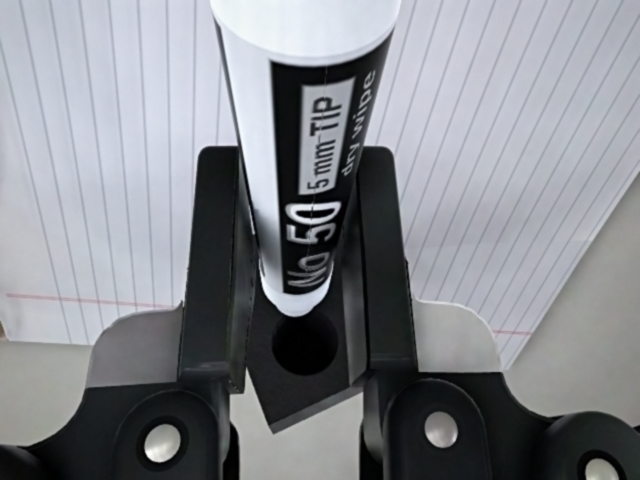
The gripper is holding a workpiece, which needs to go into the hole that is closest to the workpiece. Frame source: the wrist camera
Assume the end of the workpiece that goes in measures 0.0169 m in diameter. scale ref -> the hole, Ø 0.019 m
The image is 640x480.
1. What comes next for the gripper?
Move the workpiece 4 mm to the right and 10 mm toward the viewer. Then guide it straight in.
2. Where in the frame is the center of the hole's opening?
(304, 340)
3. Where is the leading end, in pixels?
(295, 295)
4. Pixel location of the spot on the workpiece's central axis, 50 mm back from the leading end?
(298, 201)
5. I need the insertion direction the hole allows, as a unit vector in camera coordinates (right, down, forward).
[-0.06, 0.45, 0.89]
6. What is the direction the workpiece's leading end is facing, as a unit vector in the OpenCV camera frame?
[-0.06, 0.44, 0.90]
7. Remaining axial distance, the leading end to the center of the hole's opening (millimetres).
Can't tell exactly when looking along the axis: about 3 to 17 mm. A side view would settle it.
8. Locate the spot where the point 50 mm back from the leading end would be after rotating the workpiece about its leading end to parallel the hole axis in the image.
(298, 199)
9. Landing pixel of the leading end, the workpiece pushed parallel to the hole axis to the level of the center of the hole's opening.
(294, 305)
